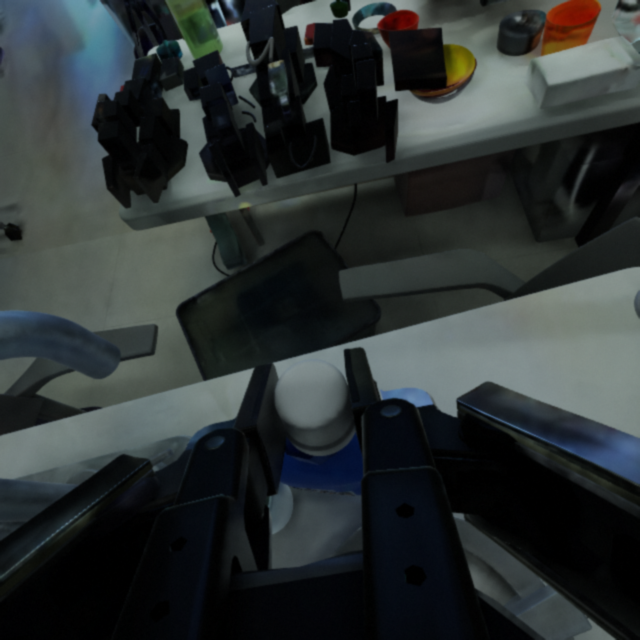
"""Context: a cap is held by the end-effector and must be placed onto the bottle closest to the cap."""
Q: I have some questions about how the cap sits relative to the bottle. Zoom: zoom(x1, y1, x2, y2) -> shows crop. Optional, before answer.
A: zoom(240, 360, 390, 510)
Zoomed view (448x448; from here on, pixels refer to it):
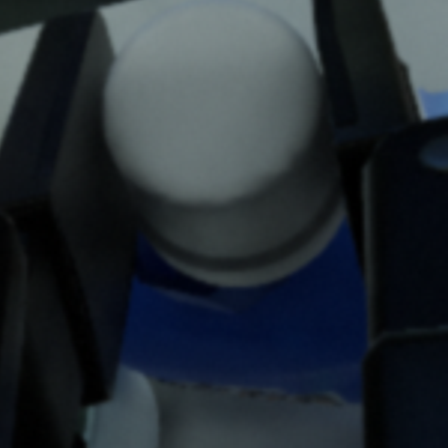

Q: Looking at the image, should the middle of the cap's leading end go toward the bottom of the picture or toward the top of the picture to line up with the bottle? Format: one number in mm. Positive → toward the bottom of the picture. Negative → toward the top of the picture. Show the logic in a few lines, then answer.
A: Leading end at (241, 170), bottle at (192, 205)
Gap along the axis ≈ 3.3 mm
Pushed straight on, it lands at (246, 176)
Its miss has a component of 27.2 px toward the top of the picture
Scale that way ≈ 8.89 px/mm
Offset = 27.2 / 8.89 = 3.1 mm
Answer: 3.1

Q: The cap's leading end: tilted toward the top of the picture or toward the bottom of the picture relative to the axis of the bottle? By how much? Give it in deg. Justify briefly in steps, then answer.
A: Leading end at (241, 170)
20 mm back along its center line: (214, 105)
If it were straight, that would be at (201, 126)
The difference has a component of 19.9 px toward the top of the picture
At about 10.21 px/mm, that's 19.9 / 10.21 = 1.9 mm
Its rear end leans asin(1.9 / 20) = 5° that way, so its leading end points toward the bottom of the picture
Answer: 5 degrees down

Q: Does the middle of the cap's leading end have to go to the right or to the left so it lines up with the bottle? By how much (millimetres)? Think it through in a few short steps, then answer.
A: Leading end at (241, 170), bottle at (192, 205)
Gap along the axis ≈ 3.3 mm
Pushed straight on, it lands at (246, 176)
Its miss has a component of 53.6 px to the right
Scale that way ≈ 8.56 px/mm
Offset = 53.6 / 8.56 = 6.3 mm
Answer: 6.3 mm left

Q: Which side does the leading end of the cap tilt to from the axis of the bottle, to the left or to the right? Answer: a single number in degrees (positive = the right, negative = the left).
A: -3

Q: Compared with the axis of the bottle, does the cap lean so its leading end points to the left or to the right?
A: left
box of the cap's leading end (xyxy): [130, 64, 354, 287]
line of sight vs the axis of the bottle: 17 degrees
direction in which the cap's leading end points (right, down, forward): [0.13, 0.53, 0.84]
